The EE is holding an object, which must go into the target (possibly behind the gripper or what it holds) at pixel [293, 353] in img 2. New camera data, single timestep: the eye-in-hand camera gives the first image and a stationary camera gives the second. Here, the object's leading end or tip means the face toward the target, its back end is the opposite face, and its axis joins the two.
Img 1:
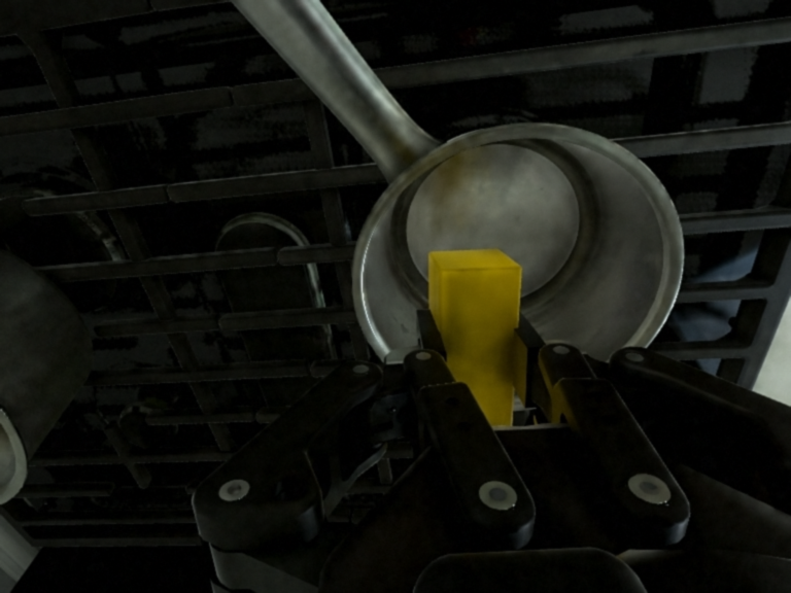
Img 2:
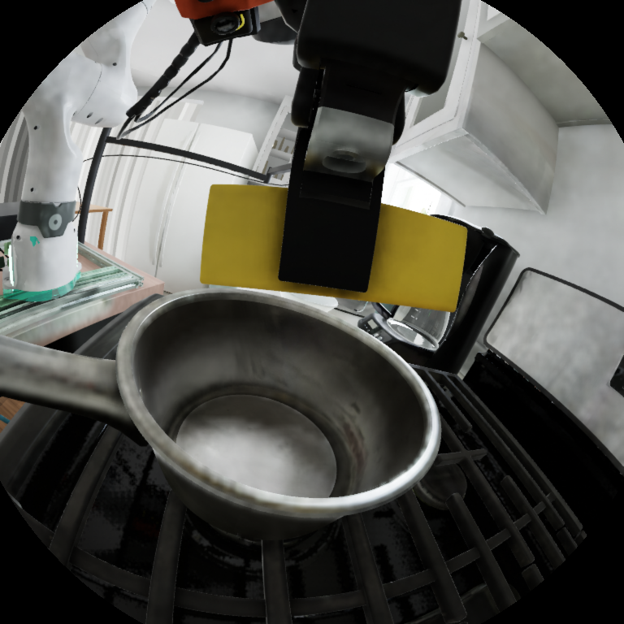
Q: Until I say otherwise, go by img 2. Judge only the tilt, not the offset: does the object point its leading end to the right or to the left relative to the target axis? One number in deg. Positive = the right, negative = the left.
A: 14

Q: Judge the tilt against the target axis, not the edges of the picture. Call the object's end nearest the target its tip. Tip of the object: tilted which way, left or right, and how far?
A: 14° to the right

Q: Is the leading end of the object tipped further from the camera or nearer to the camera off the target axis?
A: Nearer

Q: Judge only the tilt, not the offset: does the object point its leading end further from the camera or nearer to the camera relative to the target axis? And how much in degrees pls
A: Nearer, 5°

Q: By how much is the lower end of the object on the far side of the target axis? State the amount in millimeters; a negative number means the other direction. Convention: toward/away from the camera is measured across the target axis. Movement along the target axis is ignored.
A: -25

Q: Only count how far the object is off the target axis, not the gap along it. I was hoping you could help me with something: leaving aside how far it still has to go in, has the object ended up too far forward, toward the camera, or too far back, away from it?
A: forward
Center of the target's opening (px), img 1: (510, 291)
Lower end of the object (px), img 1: (461, 342)
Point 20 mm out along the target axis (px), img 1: (517, 314)
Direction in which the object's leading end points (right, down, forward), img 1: [-0.06, -0.31, 0.95]
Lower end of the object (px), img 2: (332, 291)
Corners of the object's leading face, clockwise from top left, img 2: (198, 284), (225, 276), (417, 298), (456, 313)
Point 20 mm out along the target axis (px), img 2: (307, 316)
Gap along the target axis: 40 mm
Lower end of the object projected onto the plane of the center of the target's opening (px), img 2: (293, 387)
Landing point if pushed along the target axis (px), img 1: (456, 292)

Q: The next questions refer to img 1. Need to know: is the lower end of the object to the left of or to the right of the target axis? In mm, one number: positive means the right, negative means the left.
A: -25

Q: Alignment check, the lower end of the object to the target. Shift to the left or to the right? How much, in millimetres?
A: Right, 25 mm
